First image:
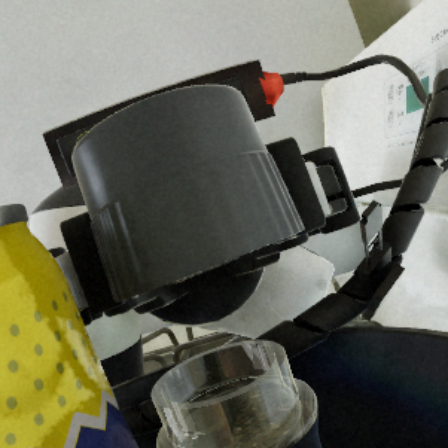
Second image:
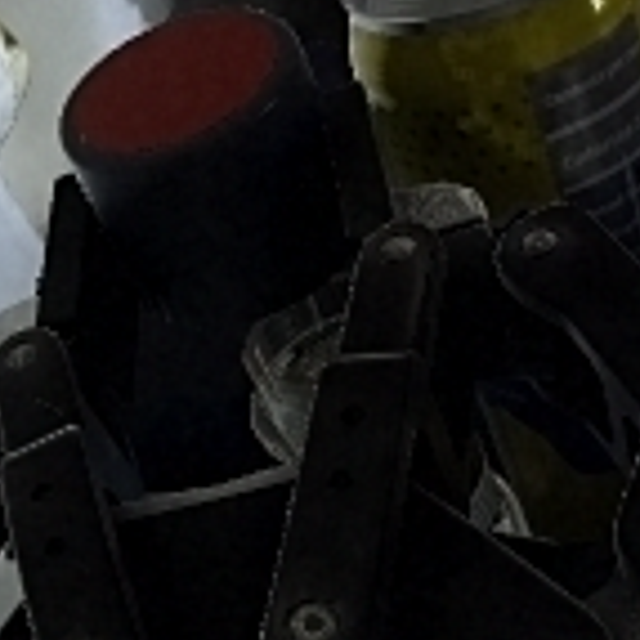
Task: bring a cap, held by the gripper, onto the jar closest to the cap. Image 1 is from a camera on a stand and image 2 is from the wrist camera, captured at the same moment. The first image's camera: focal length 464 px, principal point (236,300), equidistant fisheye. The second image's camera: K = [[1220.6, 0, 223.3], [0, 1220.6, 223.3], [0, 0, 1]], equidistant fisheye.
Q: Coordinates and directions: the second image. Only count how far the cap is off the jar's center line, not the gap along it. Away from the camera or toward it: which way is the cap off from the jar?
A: away
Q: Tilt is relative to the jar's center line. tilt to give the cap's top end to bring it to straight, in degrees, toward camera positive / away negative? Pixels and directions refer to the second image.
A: -9°
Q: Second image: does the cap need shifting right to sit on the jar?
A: yes
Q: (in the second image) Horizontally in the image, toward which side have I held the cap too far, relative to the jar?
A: The left.
